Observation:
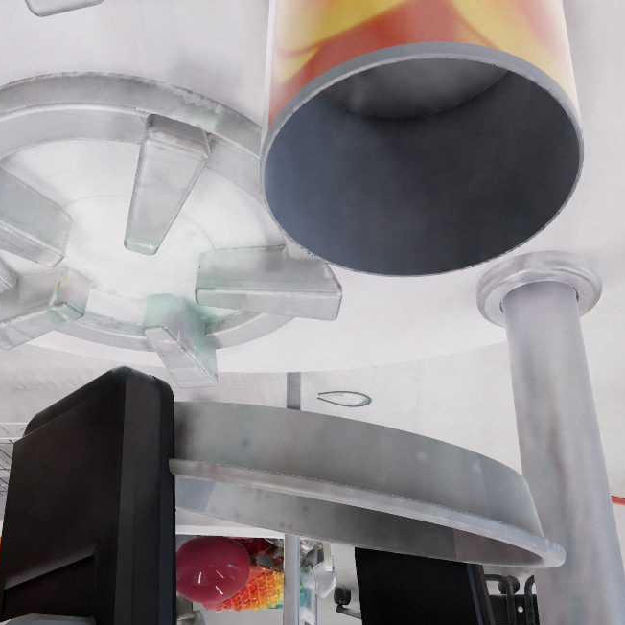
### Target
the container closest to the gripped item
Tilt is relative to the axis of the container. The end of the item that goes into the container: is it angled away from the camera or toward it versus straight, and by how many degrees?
Toward the camera, 10.9°
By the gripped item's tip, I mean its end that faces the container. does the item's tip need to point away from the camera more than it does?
yes
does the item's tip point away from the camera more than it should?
no
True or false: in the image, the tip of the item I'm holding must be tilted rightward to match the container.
False
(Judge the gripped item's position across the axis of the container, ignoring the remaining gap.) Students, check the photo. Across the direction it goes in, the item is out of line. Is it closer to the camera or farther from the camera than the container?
Closer
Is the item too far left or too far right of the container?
left
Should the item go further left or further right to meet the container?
right
